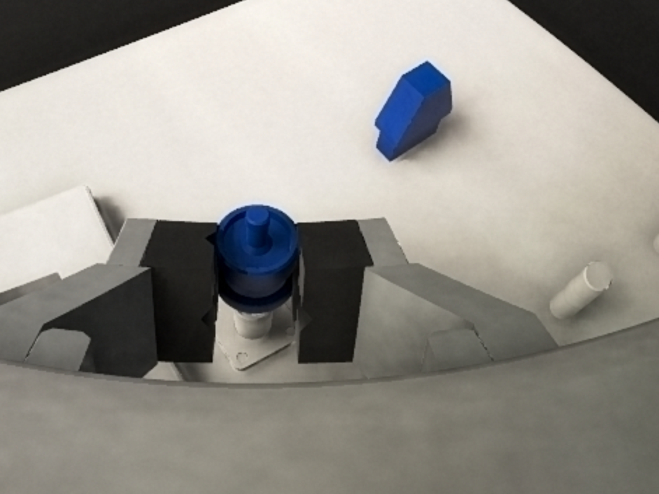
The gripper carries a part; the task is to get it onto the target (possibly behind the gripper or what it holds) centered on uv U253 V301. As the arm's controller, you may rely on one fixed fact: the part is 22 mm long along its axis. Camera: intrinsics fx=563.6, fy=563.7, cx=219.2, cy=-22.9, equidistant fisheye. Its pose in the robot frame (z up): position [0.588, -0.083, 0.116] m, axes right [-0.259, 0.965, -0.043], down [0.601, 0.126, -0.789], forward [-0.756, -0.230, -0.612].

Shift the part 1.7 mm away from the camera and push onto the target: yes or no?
No. Tilt the part's top 5 degrees towards the camera, pivoting on its leading end. Then make that move, and push it straight on.
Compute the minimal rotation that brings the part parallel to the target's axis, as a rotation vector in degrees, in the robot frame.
[0, 5, 0]
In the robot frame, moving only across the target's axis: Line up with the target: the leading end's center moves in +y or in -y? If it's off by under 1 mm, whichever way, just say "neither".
neither
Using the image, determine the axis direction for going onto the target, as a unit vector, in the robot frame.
[0.00, 0.00, -1.00]
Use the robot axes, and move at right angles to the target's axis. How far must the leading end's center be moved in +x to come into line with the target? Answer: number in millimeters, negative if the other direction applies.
-1.7
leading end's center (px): (255, 278)
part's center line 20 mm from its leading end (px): (257, 219)
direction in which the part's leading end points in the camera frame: [0.03, 0.84, 0.55]
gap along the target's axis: 17.9 mm
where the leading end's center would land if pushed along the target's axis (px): (254, 309)
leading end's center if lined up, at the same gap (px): (254, 269)
